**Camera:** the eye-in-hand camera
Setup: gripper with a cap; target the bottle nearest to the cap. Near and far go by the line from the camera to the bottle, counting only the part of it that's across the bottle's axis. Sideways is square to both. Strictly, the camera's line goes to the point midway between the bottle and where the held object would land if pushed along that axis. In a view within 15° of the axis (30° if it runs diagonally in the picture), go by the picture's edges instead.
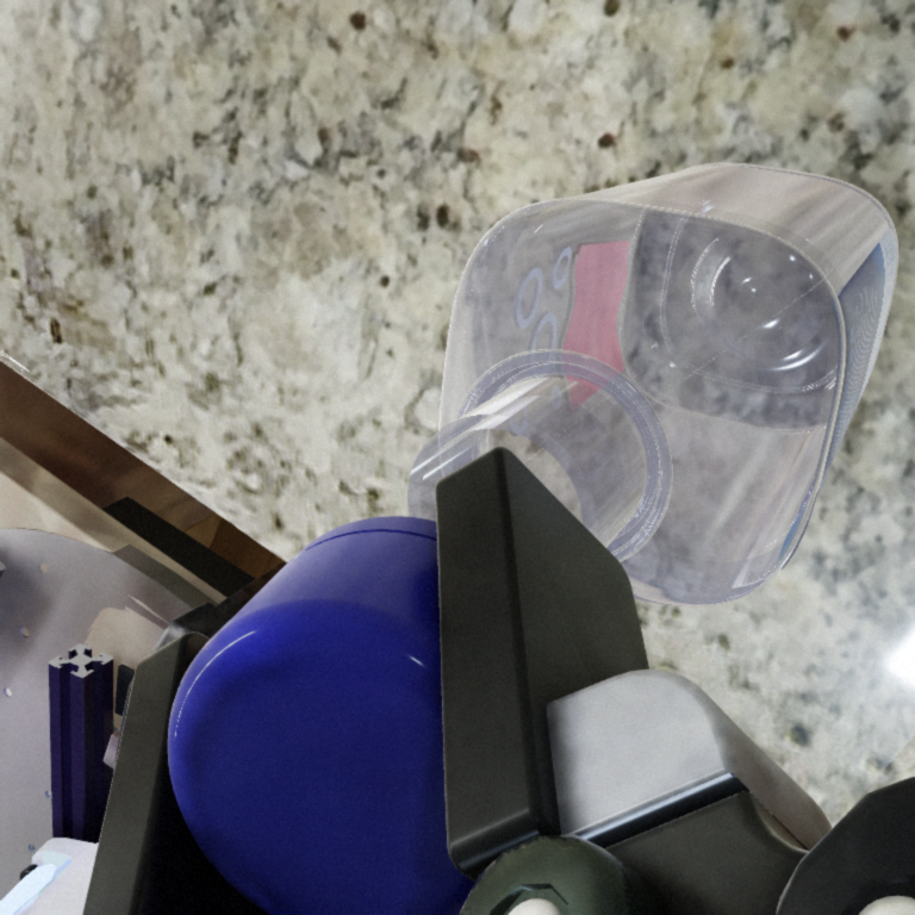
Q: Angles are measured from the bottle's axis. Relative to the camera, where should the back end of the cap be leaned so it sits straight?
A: Away from the camera
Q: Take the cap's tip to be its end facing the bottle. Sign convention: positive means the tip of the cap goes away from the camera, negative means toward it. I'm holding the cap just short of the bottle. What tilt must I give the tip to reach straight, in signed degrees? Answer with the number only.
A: -8
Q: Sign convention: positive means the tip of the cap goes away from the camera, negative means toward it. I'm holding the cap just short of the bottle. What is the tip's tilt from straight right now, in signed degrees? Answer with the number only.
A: 8
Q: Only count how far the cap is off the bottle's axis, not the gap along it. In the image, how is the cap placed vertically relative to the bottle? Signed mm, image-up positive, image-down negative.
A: -6.0 mm
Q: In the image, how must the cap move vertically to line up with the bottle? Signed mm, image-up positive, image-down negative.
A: +6.0 mm
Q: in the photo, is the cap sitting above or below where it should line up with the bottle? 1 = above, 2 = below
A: 2
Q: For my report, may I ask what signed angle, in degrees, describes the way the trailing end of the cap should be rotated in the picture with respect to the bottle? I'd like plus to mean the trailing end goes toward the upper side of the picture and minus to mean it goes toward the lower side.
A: +7°
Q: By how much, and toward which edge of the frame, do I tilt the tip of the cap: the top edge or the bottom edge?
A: 7° toward the bottom edge
